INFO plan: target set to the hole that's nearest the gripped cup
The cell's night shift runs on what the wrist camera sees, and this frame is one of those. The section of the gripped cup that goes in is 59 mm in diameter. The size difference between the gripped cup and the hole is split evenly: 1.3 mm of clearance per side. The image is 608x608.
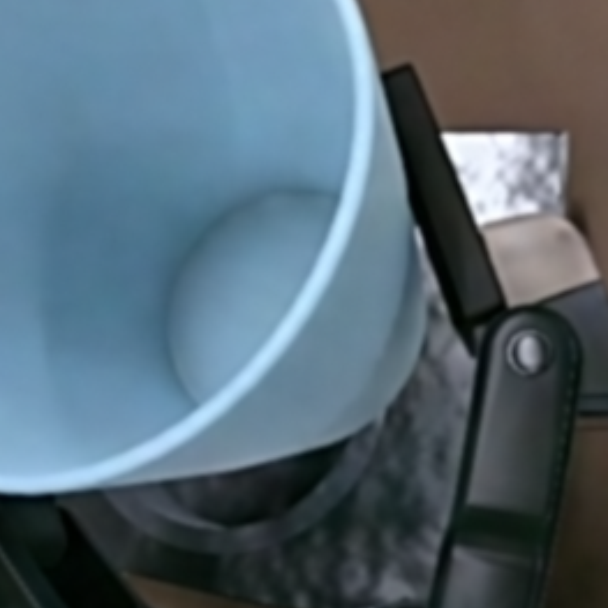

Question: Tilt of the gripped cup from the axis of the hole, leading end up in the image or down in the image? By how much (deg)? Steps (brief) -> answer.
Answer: Leading end at (290, 315)
50 mm back along its center line: (176, 241)
If it were straight, that would be at (177, 223)
The difference has a component of 18.3 px down in the image
At about 6.51 px/mm, that's 18.3 / 6.51 = 2.8 mm
Its rear end leans asin(2.8 / 50) = 3° that way, so its leading end points up in the image
Final answer: 3° up
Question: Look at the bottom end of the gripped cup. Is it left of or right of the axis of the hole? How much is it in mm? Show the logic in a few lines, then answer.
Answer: Leading end at (290, 315), hole at (219, 385)
Gap along the axis ≈ 11.1 mm
Pushed straight in, it lands at (307, 329)
Its miss has a component of 88.1 px right
Scale that way ≈ 4.5 px/mm
Offset = 88.1 / 4.5 = 19.6 mm
Final answer: 19.6 mm right
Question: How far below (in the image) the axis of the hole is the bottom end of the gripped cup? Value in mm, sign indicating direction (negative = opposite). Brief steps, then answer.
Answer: Leading end at (290, 315), hole at (219, 385)
Gap along the axis ≈ 11.1 mm
Pushed straight in, it lands at (307, 329)
Its miss has a component of 49.2 px up in the image
Scale that way ≈ 4.63 px/mm
Offset = 49.2 / 4.63 = 10.6 mm
Final answer: -10.6
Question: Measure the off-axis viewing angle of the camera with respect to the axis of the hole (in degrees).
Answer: 26
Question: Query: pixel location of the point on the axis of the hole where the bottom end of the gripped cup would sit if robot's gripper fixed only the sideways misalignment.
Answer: (197, 375)
